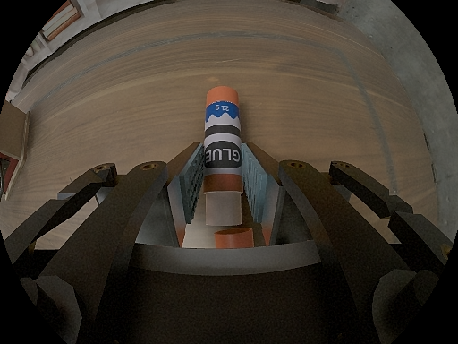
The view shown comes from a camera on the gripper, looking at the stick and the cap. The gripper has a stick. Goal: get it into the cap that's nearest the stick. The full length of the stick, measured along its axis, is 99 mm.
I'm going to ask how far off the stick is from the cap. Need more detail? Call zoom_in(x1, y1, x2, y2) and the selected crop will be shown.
zoom_in(120, 120, 280, 280)
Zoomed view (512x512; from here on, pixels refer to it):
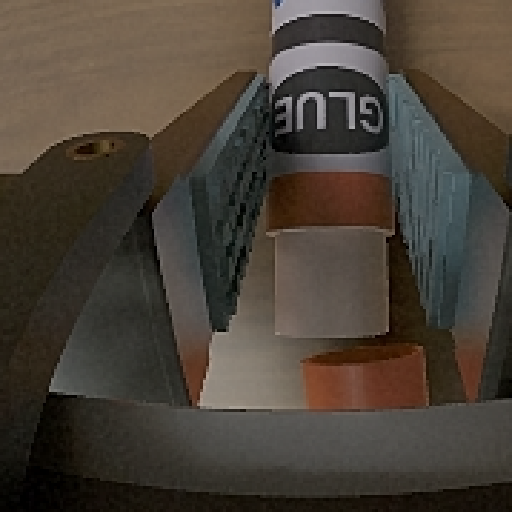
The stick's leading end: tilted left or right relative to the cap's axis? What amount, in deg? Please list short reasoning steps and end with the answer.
Leading end at (332, 332)
50 mm back along its center line: (328, 97)
If it were straight, that would be at (310, 97)
The difference has a component of 18.3 px right
At about 4.59 px/mm, that's 18.3 / 4.59 = 4.0 mm
Its back end leans asin(4.0 / 50) = 5° that way, so its leading end points left
=> 5 degrees left
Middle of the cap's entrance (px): (362, 354)
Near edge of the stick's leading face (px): (330, 337)
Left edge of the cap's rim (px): (307, 359)
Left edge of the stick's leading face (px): (275, 332)
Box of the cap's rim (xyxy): [308, 345, 417, 364]
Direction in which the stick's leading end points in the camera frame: [0.02, 0.97, -0.23]
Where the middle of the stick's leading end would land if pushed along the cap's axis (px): (335, 361)
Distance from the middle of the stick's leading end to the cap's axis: 8.0 mm
